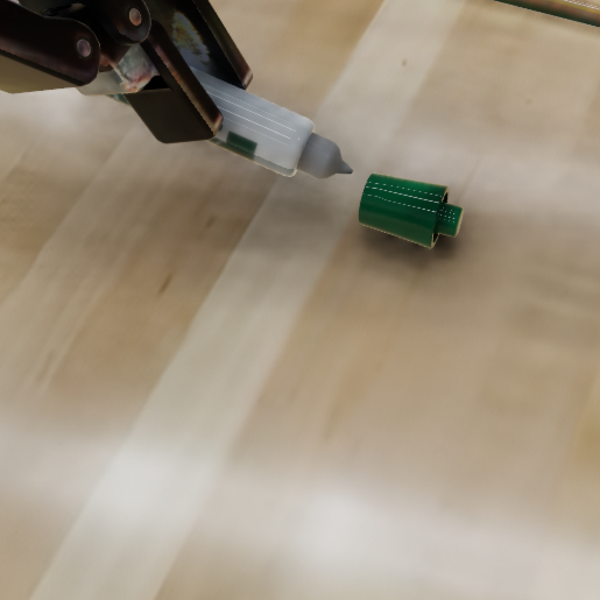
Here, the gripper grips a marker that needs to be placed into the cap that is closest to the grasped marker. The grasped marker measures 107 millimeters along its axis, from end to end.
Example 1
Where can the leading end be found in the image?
[352, 172]
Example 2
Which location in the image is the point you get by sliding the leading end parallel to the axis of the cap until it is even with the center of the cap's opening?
[371, 177]
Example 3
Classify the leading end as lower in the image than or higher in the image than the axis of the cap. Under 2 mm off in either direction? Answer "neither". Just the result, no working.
Higher
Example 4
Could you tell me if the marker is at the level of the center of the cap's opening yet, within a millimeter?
No
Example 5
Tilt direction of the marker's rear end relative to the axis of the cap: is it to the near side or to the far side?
Near side
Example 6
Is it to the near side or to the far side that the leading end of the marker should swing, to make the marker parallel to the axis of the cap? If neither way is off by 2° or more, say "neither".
Near side
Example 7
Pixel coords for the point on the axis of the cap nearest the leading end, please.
[347, 193]
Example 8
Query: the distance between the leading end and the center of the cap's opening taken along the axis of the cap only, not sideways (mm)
5.8 mm
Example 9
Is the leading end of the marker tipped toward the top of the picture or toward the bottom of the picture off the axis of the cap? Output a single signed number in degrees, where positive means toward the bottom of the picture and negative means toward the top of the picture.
9
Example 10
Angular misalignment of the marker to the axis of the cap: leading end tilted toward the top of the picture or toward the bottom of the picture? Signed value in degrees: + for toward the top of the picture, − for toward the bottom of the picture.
-9
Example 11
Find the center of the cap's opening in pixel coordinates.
[366, 198]
